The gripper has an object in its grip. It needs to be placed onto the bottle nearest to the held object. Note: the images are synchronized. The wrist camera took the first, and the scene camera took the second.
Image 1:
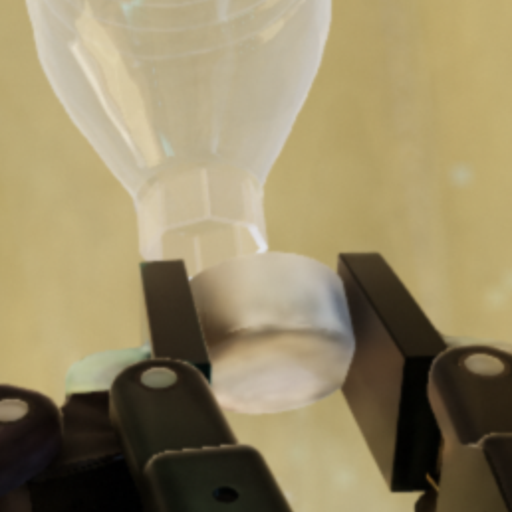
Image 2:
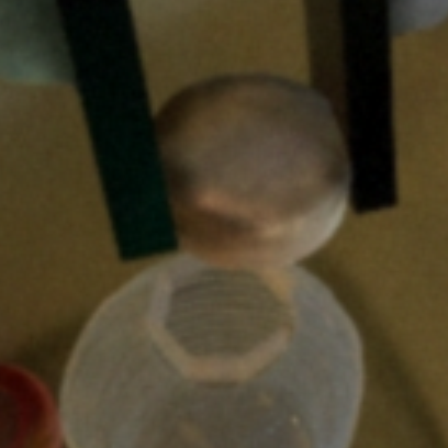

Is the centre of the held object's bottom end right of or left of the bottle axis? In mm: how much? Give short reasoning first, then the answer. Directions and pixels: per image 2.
Leading end at [252, 193], bottle at [224, 301]
Gap along the axis ≈ 16.6 mm
Pushed straight on, it lands at [250, 235]
Its miss has a component of 25.5 px right
Scale that way ≈ 6.36 px/mm
Offset = 25.5 / 6.36 = 4.0 mm
Final answer: Right, 4.0 mm

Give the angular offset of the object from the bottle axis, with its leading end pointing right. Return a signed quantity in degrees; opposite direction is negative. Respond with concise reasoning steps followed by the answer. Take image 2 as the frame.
Leading end at [252, 193]
10 mm back along its center line: [252, 158]
If it were straight, that would be at [254, 164]
The difference has a component of 1.5 px left
At about 7.3 px/mm, that's 1.5 / 7.3 = 0.2 mm
Its tail end leans asin(0.2 / 10) = 1° that way, so its leading end points right
Final answer: +1

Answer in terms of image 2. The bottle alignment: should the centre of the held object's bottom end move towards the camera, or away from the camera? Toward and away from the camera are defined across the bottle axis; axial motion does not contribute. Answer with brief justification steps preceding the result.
Image 2: leading end at [252, 193], bottle at [224, 301]
Image 1: leading end at [258, 300], bottle at [203, 250]
Let g be the gap along the axis, d the offset away from image 2's camera, and s the offset to the right in image 2
s ≈ 4.0 mm
In image 2 it looks 16.5 mm out along the axis: 0.32 g + 0.95 d - 0.04 s = 16.5
In image 1 it looks 9.1 mm out along the axis: 0.85 g - 0.49 d + 0.19 s = 9.1
Solving: g = 16.7 mm, d = 11.9 mm
Final answer: Towards

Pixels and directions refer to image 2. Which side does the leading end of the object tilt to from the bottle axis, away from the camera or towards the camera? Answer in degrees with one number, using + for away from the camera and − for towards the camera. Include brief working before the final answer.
Leading end at [252, 193]
10 mm back along its center line: [252, 158]
If it were straight, that would be at [254, 164]
The difference has a component of 6.0 px away from the camera
At about 6.01 px/mm, that's 6.0 / 6.01 = 1.0 mm
Its tail end leans asin(1.0 / 10) = 6° that way, so its leading end points towards the camera
Final answer: -6
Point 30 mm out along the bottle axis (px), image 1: [218, 402]
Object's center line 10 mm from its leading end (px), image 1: [266, 351]
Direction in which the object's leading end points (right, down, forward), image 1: [-0.03, -0.81, 0.58]
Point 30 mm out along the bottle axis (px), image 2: [222, 230]
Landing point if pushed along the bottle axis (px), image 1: [248, 216]

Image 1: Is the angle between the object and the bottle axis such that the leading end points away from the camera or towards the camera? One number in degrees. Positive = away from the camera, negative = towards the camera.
+6
